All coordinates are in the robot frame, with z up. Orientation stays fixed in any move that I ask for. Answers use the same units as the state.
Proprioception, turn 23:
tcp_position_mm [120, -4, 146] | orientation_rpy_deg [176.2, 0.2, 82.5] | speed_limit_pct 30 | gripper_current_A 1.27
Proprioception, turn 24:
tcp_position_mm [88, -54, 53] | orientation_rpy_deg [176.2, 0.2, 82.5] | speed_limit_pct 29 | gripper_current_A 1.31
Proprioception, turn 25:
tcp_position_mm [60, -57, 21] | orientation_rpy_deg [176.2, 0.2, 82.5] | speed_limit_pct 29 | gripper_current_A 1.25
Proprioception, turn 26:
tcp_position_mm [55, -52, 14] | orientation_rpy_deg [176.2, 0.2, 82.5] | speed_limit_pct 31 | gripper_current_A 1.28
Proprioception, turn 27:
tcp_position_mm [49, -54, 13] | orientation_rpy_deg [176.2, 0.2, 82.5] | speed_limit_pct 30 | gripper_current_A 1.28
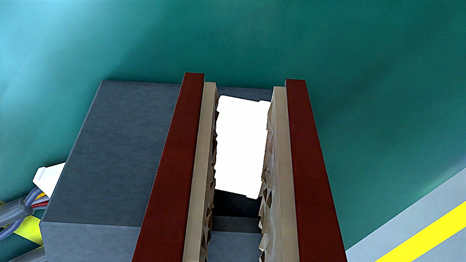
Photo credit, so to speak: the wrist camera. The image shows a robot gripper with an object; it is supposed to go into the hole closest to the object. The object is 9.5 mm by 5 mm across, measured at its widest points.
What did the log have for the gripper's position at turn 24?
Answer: [88, -54, 53]
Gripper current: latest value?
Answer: 1.28 A
